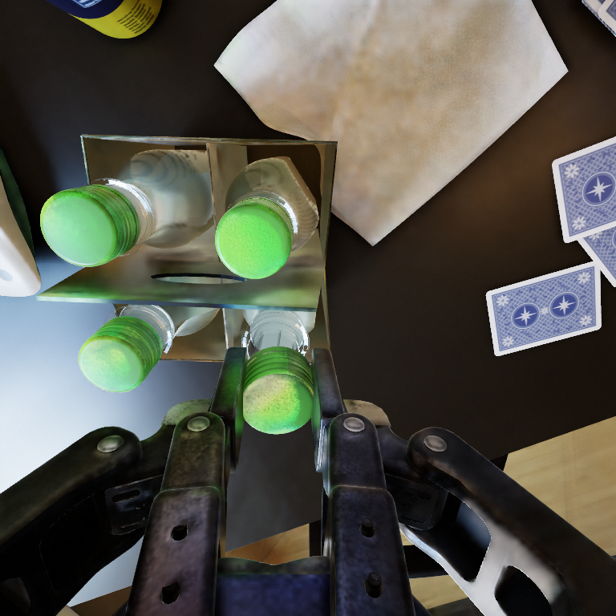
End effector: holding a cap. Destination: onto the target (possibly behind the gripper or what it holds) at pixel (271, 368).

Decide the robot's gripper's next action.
Swing the cap's tail end 5.3° left, pivoting on its leading end. Move the cap 2.6 mm left. Then slide it straight on.
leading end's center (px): [277, 375]
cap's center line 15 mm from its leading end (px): [278, 401]
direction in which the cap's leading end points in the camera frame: [-0.09, -0.41, 0.91]
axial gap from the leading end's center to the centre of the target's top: 4.9 mm
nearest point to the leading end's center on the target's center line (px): [270, 376]
